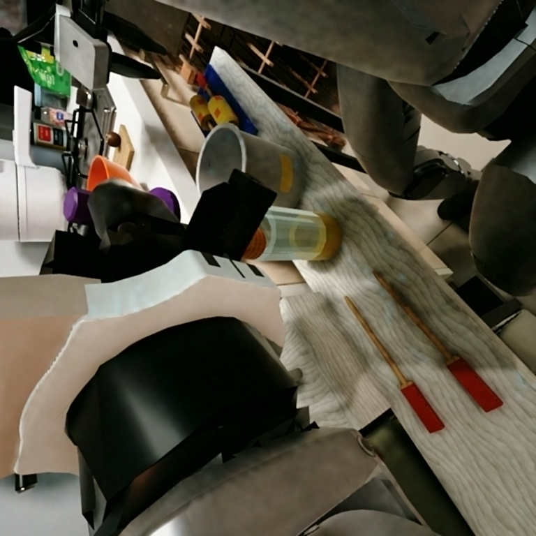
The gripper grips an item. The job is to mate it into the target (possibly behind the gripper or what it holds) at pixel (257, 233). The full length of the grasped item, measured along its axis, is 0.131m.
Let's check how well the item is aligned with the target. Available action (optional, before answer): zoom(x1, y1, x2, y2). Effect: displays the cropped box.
zoom(190, 200, 300, 310)
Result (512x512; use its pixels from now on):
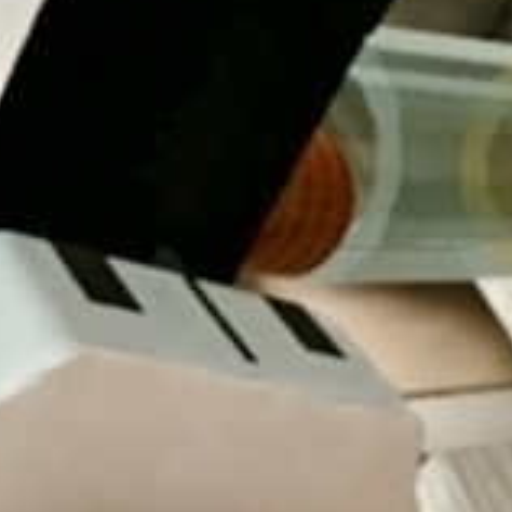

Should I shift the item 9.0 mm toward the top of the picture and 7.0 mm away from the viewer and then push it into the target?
No. Swing the item's tail end 7° toward the bottom of the picture and 10° away from the viewer, pivoting on its leading end. Then make that move, and guide it straight in.

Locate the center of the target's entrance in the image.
(312, 154)

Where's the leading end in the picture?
(307, 205)

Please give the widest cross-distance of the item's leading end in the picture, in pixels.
133

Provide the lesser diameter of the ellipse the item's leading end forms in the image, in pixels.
100

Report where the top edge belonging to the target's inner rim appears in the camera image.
(316, 54)

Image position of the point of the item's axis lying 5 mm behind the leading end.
(288, 201)

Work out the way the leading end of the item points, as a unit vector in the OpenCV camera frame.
[0.61, 0.07, 0.79]

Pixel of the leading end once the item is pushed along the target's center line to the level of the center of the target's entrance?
(336, 206)

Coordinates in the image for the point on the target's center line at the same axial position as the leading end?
(284, 152)
